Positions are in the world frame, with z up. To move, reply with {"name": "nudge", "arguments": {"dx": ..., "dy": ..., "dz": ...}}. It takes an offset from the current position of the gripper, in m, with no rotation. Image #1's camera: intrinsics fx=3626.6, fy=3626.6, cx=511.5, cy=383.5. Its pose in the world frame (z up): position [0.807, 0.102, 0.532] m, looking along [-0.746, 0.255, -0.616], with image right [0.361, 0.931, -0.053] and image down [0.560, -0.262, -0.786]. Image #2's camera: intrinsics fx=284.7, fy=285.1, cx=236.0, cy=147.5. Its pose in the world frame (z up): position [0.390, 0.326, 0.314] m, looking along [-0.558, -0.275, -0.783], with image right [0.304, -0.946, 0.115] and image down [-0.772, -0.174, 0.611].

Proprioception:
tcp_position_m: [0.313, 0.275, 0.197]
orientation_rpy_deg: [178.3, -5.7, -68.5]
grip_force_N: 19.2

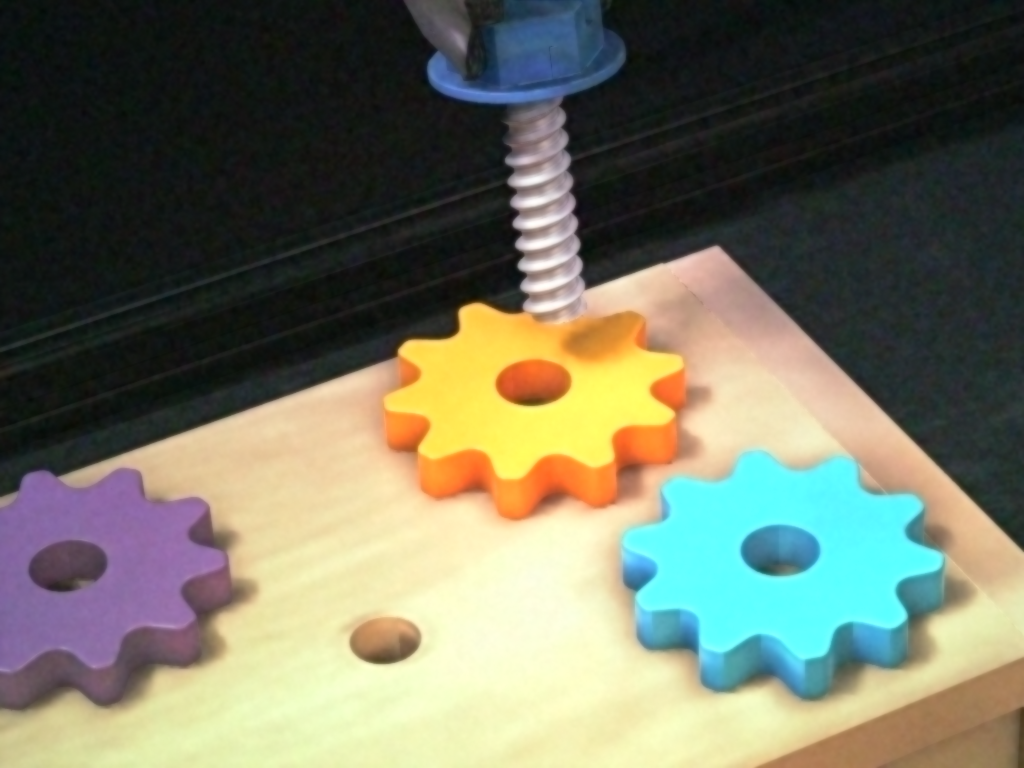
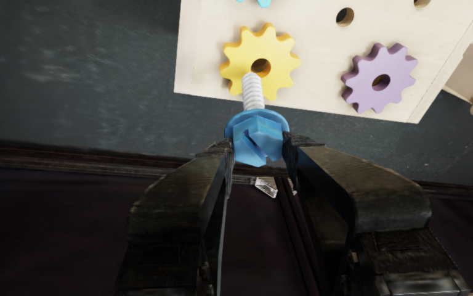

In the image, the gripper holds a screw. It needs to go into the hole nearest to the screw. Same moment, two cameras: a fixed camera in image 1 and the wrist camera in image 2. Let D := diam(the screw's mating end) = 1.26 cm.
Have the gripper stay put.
{"name": "nudge", "arguments": {"dx": 0.000, "dy": 0.000, "dz": 0.000}}
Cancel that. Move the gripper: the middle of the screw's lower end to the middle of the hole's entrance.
{"name": "nudge", "arguments": {"dx": 0.005, "dy": -0.007, "dz": -0.010}}
